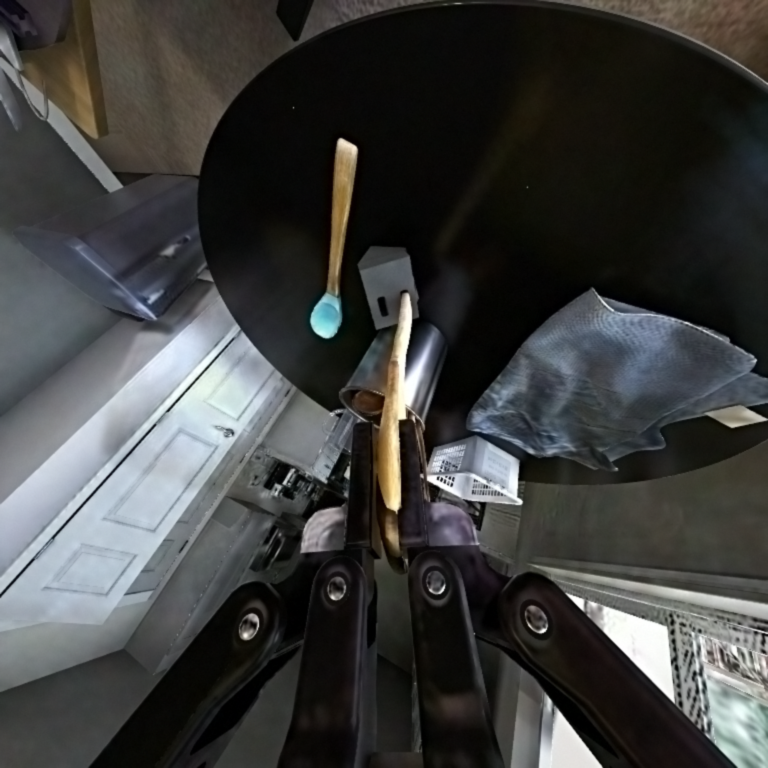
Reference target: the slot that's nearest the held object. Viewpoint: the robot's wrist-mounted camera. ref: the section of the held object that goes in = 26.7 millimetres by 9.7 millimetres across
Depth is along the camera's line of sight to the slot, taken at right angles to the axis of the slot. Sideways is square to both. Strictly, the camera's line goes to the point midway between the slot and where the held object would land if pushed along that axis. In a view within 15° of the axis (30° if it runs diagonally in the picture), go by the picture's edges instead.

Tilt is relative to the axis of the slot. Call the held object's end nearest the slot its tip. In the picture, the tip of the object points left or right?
right
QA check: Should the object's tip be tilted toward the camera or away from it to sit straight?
The tip should be tilted 14° toward the camera.
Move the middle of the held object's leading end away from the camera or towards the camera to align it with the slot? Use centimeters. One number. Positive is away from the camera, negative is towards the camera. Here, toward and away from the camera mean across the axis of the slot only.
0.00
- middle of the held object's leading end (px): (406, 302)
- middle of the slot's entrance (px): (405, 300)
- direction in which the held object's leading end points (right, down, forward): [0.10, -0.51, 0.85]
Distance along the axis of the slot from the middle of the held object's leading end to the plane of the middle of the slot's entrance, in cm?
Unclear at this size: probably 0.10 to 3.70 cm. A closer look would settle it.
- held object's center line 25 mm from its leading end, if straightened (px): (411, 310)
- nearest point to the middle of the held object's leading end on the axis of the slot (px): (407, 302)
